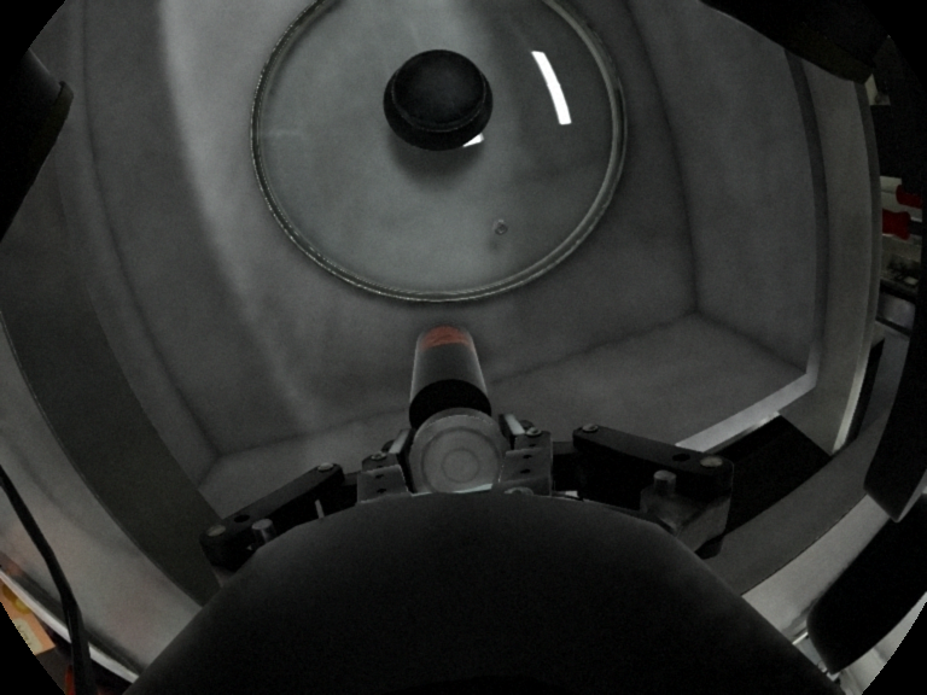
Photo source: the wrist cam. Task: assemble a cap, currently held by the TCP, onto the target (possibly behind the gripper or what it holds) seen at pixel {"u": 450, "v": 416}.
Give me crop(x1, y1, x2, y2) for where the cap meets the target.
crop(350, 350, 530, 530)
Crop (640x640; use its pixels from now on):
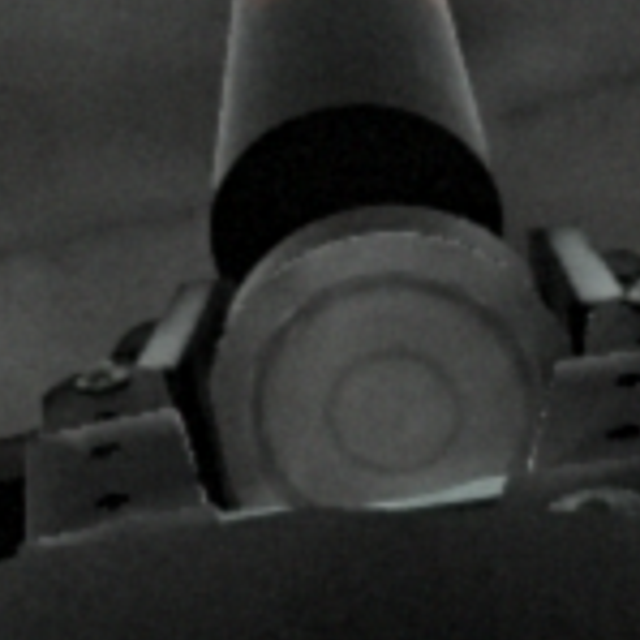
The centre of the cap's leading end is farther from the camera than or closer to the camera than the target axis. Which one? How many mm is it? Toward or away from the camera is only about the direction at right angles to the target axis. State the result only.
0.4 mm farther
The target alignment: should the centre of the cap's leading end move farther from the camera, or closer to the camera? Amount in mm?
0.4 mm closer
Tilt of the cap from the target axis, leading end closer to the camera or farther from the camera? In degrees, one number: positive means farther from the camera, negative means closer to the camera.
+19
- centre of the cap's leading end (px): (392, 372)
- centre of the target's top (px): (356, 235)
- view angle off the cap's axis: 21 degrees
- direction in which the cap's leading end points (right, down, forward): [-0.02, -0.07, 1.00]
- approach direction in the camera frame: [-0.08, -0.38, 0.92]
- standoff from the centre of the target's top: 29.4 mm
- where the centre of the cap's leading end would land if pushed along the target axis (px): (377, 236)
